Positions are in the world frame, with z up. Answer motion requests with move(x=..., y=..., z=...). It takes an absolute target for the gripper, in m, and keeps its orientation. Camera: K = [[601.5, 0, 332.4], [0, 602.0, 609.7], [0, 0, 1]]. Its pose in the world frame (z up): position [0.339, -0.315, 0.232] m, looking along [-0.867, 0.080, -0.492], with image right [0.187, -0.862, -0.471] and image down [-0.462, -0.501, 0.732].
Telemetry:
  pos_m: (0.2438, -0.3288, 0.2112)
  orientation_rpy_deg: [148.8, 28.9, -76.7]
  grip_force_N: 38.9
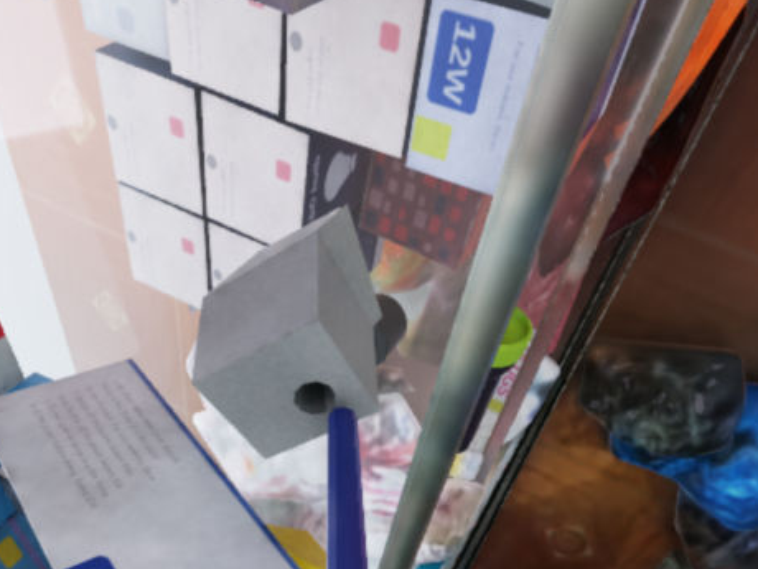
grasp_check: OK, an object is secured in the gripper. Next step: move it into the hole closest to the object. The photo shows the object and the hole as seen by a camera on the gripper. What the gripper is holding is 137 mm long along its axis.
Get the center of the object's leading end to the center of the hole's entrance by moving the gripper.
move(x=0.2456, y=-0.3199, z=0.2112)
